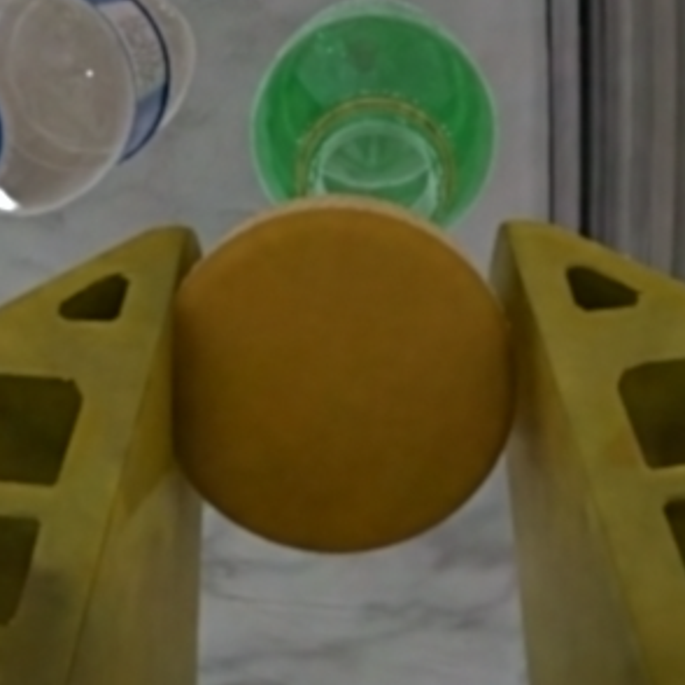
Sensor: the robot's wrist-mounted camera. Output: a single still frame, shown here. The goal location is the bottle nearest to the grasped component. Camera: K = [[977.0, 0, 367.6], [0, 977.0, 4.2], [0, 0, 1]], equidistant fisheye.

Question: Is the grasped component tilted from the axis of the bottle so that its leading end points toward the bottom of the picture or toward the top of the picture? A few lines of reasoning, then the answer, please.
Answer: Leading end at x=337, y=357
10 mm back along its center line: x=335, y=383
If it were straight, that would be at x=334, y=405
The difference has a component of 20.9 px toward the top of the picture
At about 10.84 px/mm, that's 20.9 / 10.84 = 1.9 mm
Its back end leans asin(1.9 / 10) = 11° that way, so its leading end points toward the bottom of the picture
Answer: down
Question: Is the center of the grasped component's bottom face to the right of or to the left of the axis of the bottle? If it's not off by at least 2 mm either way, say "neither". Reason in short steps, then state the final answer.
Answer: Leading end at x=337, y=357, bottle at x=376, y=192
Gap along the axis ≈ 89.4 mm
Pushed straight on, it lands at x=352, y=155
Its miss has a component of 23.8 px to the left
Scale that way ≈ 5.56 px/mm
Offset = 23.8 / 5.56 = 4.3 mm
Answer: left
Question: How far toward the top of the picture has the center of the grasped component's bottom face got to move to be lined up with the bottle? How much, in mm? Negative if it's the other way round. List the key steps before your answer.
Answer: Leading end at x=337, y=357, bottle at x=376, y=192
Gap along the axis ≈ 89.4 mm
Pushed straight on, it lands at x=352, y=155
Its miss has a component of 37.6 px toward the top of the picture
Scale that way ≈ 5.39 px/mm
Offset = 37.6 / 5.39 = 7.0 mm
Answer: -7.0
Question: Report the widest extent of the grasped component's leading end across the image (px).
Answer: 330
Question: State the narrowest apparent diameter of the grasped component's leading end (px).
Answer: 313
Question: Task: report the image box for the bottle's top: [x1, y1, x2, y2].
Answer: [307, 125, 445, 257]
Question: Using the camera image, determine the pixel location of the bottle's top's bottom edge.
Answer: x=376, y=258
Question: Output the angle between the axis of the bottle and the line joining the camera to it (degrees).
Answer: 14
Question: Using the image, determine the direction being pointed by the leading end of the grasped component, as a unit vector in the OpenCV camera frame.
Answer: [-0.01, 0.14, 0.99]
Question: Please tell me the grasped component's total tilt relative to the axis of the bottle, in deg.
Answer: 11
